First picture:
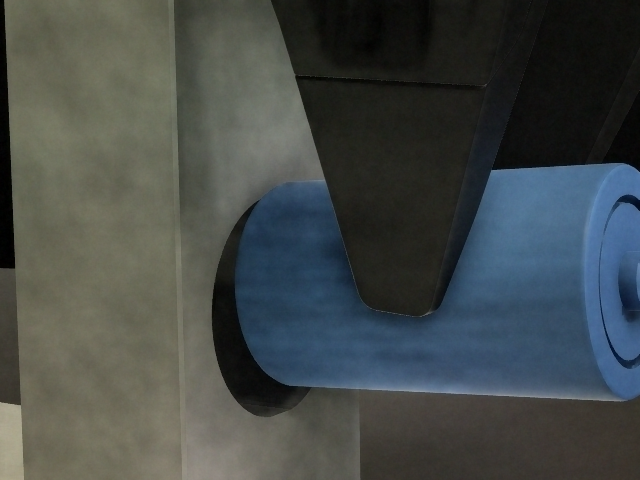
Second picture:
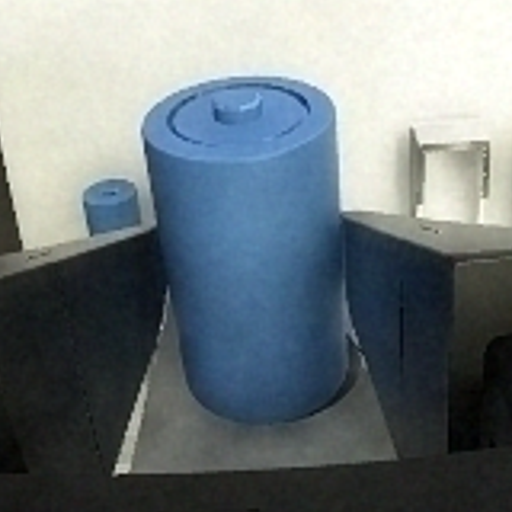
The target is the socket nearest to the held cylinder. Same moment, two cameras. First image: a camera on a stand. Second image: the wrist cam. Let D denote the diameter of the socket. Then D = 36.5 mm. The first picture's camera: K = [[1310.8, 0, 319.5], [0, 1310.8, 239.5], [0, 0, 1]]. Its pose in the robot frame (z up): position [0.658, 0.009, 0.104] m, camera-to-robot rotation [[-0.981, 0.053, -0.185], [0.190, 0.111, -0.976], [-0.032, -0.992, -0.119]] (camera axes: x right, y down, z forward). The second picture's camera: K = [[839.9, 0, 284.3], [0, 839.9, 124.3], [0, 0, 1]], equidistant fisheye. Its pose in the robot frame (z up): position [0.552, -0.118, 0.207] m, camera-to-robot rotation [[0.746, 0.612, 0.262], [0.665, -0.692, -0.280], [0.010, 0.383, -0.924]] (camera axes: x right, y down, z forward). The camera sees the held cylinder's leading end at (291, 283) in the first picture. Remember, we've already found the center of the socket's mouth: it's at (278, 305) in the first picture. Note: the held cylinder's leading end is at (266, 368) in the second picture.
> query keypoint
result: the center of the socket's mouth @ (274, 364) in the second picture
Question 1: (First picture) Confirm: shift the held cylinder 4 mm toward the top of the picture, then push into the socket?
No. That move goes the wrong way. Tilt the held cylinder's back end 3° toward the bottom of the picture, pivoting on its leading end. Move the held cylinder 4 mm toward the bottom of the picture. Then slide it straight in.
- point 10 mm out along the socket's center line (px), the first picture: (329, 309)
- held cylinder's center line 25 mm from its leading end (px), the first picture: (424, 282)
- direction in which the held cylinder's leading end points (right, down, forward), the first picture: [-0.83, 0.02, 0.55]
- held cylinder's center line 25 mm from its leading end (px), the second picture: (255, 271)
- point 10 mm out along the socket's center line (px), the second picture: (269, 326)
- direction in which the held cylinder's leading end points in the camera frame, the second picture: [0.07, 0.90, 0.44]
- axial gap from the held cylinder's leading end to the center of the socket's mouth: 2 mm
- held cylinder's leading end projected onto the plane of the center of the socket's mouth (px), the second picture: (267, 375)
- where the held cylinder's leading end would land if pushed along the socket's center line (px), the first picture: (282, 282)

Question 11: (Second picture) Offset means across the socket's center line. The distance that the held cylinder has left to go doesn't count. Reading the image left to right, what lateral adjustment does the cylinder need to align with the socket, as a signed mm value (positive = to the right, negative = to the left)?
+2 mm

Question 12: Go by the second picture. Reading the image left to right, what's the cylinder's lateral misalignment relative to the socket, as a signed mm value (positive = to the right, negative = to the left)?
-2 mm
